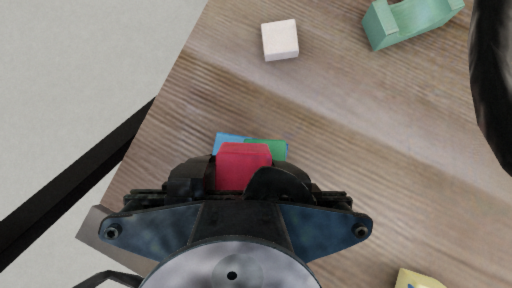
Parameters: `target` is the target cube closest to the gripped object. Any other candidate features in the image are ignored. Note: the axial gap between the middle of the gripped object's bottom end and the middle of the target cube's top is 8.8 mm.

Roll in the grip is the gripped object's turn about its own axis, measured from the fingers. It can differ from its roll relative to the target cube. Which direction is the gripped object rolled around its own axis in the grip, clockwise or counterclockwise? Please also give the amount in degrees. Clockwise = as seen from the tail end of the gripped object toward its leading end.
2° clockwise
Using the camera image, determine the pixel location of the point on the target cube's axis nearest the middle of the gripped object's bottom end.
[262, 160]
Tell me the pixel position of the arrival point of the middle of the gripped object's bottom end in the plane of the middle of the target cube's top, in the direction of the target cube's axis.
[245, 165]
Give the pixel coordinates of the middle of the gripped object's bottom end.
[243, 165]
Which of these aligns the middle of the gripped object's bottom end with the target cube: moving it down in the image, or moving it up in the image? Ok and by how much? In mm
3.1 mm up
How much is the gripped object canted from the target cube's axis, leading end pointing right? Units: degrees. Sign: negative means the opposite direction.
-8
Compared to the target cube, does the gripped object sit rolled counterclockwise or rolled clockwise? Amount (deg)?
2° clockwise
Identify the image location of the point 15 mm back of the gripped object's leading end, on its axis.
[243, 172]
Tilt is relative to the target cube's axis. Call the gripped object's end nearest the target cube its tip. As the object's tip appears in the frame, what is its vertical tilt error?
Tip tilted up
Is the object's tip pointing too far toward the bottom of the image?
No
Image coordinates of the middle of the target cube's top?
[263, 160]
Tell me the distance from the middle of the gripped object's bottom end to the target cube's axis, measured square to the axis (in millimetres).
12.7
